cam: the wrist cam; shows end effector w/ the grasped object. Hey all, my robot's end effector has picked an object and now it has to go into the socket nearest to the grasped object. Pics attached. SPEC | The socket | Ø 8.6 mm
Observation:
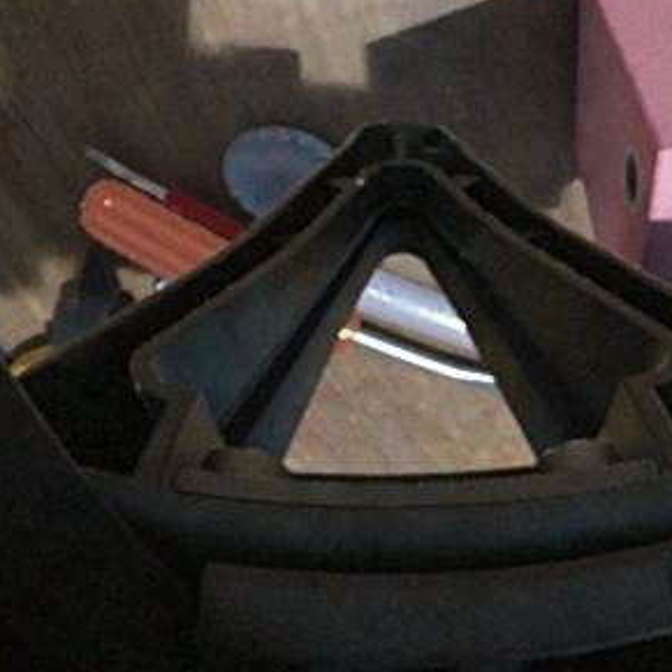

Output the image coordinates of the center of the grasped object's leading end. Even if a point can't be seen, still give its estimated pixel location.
x=447, y=169
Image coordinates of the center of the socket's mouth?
x=631, y=179
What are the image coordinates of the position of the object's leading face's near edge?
x=445, y=169
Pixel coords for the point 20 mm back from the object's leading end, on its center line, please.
x=320, y=157
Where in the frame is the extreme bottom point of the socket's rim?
x=632, y=207
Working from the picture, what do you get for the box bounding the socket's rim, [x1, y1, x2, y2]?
[625, 152, 637, 207]
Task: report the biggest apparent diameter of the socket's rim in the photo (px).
55 px
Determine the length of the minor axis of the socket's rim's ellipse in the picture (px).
11 px
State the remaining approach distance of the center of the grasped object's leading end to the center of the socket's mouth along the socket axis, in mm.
28 mm
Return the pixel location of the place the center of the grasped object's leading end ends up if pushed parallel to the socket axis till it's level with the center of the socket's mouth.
x=630, y=161
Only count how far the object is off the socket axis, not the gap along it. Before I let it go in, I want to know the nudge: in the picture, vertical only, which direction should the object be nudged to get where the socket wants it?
Down
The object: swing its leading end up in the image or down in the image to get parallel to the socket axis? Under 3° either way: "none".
up
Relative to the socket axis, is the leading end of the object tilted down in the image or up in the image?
down
